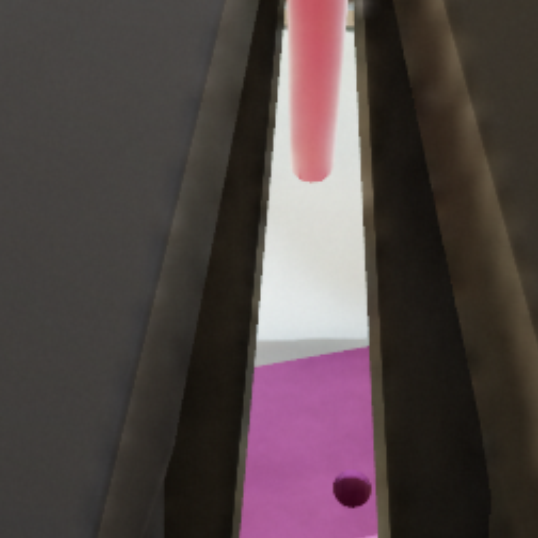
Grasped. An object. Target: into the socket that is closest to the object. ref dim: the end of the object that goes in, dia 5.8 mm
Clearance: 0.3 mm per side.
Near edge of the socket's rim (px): [350, 507]
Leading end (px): [311, 165]
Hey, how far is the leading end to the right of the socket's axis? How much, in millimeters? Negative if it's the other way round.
-9.9
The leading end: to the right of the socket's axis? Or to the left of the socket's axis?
Left
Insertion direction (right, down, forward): [-0.06, 0.77, 0.63]
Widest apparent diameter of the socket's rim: 39 px
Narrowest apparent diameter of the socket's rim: 37 px
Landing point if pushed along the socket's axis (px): [293, 474]
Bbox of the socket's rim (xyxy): [332, 469, 371, 507]
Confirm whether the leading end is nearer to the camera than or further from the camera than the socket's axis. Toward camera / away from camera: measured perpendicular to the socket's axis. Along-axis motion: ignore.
Further
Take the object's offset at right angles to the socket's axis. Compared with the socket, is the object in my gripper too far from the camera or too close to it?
It's too far from the camera.
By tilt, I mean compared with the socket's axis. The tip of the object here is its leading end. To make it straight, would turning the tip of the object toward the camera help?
Yes
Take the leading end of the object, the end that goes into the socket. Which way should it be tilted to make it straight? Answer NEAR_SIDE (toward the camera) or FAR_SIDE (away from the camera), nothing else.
NEAR_SIDE
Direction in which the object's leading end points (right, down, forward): [-0.04, 0.56, 0.83]
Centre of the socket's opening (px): [352, 488]
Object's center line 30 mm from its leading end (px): [316, 41]
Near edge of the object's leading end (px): [309, 185]
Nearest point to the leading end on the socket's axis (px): [391, 181]
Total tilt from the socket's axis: 17°
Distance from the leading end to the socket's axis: 10.0 mm
